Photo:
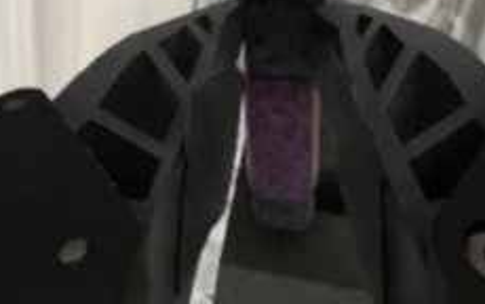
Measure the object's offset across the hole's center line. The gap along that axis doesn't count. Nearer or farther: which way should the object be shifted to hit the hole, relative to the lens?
Farther

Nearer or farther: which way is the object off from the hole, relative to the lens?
Nearer

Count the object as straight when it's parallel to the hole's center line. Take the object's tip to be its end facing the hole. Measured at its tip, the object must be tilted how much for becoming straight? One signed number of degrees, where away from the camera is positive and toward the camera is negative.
-3.4°

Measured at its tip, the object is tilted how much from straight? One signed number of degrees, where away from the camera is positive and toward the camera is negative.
+3.4°

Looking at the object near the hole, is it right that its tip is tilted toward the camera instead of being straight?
No

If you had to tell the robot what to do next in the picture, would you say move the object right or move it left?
I'd say move it right.

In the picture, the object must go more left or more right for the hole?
More right

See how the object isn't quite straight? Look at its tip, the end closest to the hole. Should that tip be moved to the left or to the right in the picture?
Left

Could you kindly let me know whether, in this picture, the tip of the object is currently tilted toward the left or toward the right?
The tip is tilted toward the right.

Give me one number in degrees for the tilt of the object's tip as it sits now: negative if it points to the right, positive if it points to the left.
-8.5°
